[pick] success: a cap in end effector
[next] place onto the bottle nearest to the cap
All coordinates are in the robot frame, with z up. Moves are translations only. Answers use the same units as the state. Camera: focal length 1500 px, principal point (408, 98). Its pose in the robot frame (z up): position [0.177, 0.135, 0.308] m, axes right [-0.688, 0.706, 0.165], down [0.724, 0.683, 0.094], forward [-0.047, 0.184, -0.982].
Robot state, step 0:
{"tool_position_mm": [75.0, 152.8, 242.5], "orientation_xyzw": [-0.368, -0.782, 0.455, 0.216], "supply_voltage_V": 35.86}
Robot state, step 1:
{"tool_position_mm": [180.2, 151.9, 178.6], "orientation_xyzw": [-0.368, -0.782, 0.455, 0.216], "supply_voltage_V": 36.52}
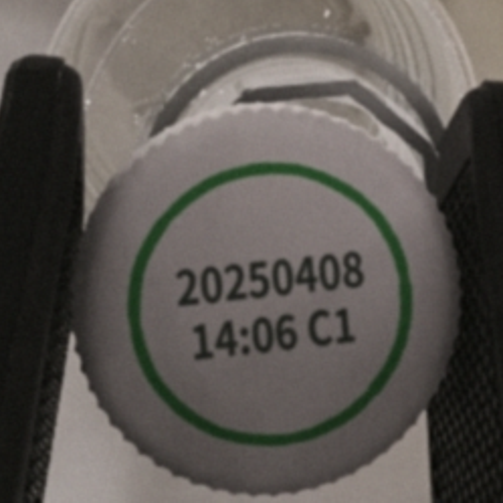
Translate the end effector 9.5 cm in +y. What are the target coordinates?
[180.2, 246.9, 178.6]
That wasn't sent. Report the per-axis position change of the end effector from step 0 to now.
[105.2, -0.9, -63.9]
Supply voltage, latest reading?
36.52 V
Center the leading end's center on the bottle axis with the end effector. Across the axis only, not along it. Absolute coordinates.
[173.1, 152.1, 178.6]
